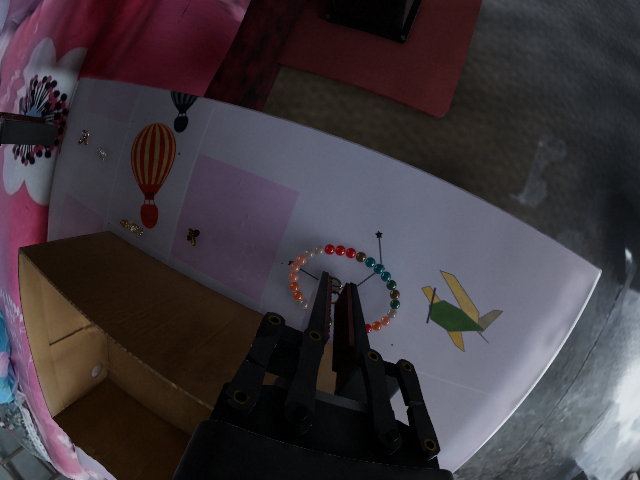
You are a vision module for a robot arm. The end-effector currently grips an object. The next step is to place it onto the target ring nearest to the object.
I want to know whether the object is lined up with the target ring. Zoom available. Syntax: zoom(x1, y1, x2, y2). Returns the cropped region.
zoom(270, 250, 370, 350)
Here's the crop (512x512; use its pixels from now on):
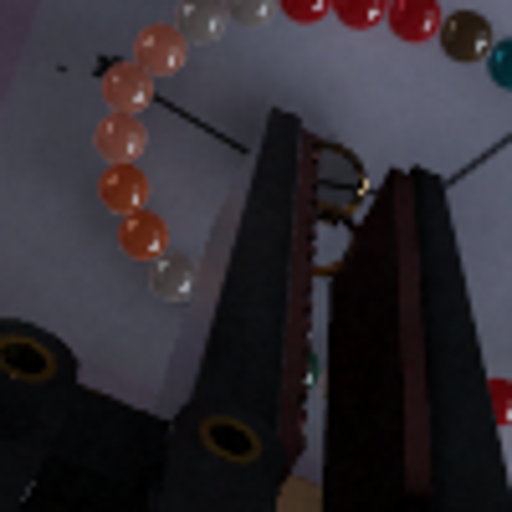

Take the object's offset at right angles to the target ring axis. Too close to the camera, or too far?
Too far.

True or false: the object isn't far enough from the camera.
False

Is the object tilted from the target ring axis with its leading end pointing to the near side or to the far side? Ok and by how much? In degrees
Can't tell exactly from this view: somewhere between 30 degrees to the near side and 13 degrees to the far side. I'd look again from closer, or from another side.

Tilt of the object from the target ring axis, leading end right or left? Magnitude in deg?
Hard to tell from this view: probably between 41 degrees left and 1 degree right. A closer look or another angle would help.
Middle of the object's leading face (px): (312, 234)
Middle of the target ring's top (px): (324, 187)
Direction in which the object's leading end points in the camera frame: [0.09, -0.39, 0.92]
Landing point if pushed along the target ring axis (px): (322, 209)
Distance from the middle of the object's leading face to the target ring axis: 3.4 mm
